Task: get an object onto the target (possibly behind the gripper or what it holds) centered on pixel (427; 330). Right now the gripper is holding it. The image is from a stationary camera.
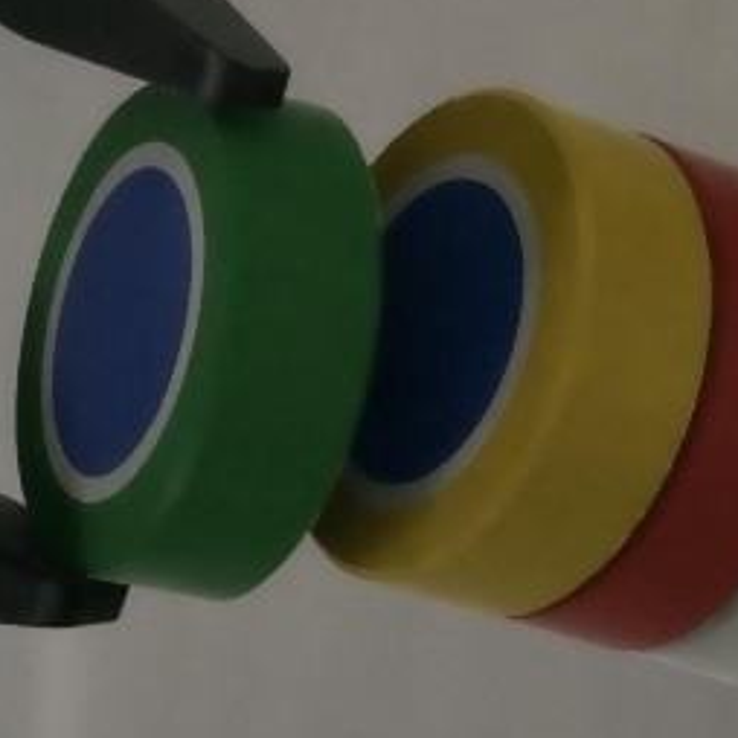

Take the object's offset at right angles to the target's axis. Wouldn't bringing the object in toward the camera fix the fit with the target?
Yes
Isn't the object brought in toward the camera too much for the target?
No
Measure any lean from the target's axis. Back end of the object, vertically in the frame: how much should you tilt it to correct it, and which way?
5.0°, up
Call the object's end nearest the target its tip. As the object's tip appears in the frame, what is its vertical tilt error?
Tip tilted up
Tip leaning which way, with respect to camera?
Toward the camera.
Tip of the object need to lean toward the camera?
No
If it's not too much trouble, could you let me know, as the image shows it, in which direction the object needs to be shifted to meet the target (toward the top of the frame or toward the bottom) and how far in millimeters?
Toward the top of the frame, 6 mm
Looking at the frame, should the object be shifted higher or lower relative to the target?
Higher
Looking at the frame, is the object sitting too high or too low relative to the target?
Too low
